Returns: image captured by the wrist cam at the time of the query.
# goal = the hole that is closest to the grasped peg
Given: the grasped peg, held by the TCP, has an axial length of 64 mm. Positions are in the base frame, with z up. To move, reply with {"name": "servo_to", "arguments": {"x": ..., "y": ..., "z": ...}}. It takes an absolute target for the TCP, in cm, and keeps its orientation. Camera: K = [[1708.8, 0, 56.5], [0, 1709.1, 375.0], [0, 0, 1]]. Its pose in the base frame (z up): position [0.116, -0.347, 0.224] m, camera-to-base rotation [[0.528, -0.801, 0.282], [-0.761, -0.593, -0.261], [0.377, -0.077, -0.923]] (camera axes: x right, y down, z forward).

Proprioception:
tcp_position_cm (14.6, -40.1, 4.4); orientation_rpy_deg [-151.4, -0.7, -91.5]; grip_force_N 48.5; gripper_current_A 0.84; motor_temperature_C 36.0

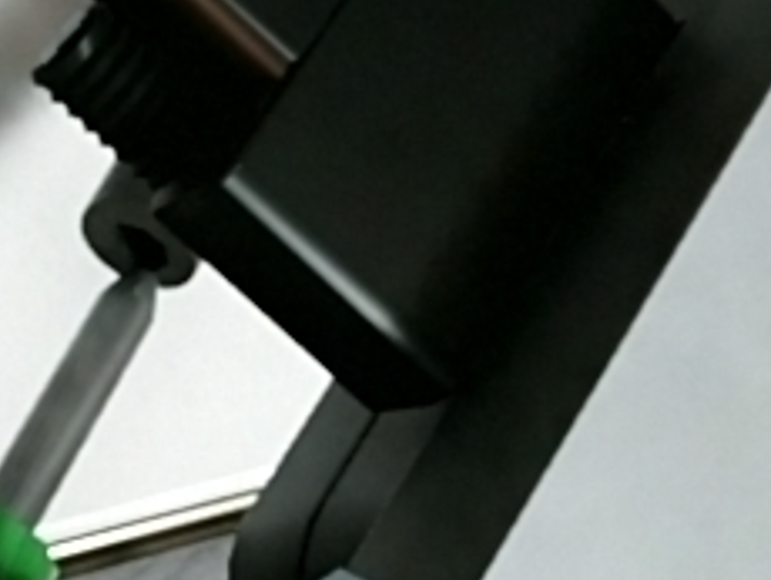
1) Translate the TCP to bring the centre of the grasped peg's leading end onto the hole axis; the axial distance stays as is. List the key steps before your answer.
Now at (14.6, -40.1, 4.4)
Move by (0.0, 0.3, 0.1)
x: 14.6 + 0.0 = 14.6
y: -40.1 + 0.3 = -39.8
z: 4.4 + 0.1 = 4.5
=> {"name": "servo_to", "arguments": {"x": 14.6, "y": -39.8, "z": 4.5}}
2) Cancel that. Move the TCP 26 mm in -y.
{"name": "servo_to", "arguments": {"x": 14.6, "y": -42.7, "z": 4.4}}
